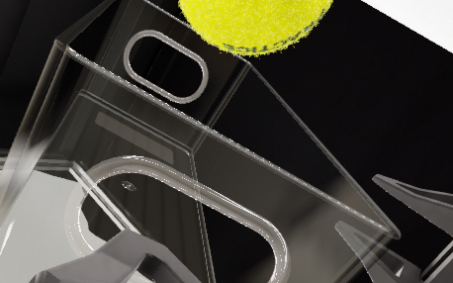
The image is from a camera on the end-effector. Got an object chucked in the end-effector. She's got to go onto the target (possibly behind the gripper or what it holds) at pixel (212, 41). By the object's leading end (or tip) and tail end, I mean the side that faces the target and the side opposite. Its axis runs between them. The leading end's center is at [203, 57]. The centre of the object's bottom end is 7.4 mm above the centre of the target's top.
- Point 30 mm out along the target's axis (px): [177, 101]
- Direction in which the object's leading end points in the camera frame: [0.48, -0.77, -0.43]
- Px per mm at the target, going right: 2.3
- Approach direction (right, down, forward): [0.47, -0.74, -0.48]
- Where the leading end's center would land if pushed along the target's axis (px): [212, 41]
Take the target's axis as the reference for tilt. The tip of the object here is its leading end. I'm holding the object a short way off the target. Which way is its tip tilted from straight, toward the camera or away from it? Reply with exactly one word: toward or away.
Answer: away
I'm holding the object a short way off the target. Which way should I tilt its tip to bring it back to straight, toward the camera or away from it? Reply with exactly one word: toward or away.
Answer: toward
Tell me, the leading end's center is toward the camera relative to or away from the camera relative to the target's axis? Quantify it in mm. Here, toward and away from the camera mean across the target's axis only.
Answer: Can't tell exactly from this view: probably between 7 mm toward and 8 mm away. I'd look again from closer, or from another side.
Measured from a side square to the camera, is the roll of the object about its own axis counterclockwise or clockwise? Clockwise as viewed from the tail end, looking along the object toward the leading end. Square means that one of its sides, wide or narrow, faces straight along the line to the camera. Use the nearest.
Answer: Clockwise
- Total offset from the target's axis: 0 mm
